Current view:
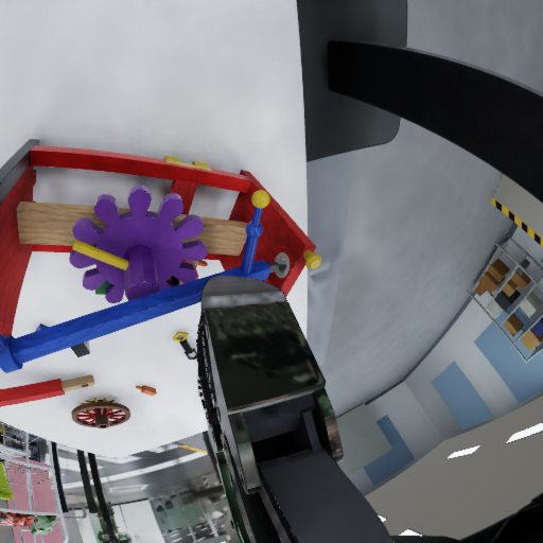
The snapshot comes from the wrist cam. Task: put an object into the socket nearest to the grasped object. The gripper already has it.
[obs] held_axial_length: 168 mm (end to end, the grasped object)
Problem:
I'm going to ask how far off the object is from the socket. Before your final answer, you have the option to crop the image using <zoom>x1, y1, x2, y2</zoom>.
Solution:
<zoom>210, 200, 320, 310</zoom>
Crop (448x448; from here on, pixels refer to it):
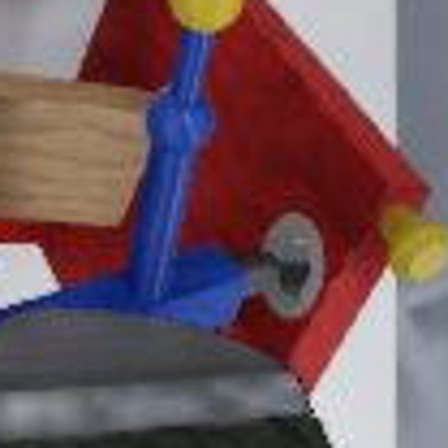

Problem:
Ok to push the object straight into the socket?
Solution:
No. Swing the object's tail end 17° up in the image, pivoting on its leading end. Then guide it straight in.
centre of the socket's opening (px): x=292, y=266
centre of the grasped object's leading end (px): x=271, y=265
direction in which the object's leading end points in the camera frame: [0.78, -0.26, 0.57]
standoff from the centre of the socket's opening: 3.9 mm
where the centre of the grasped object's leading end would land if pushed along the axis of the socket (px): x=293, y=266
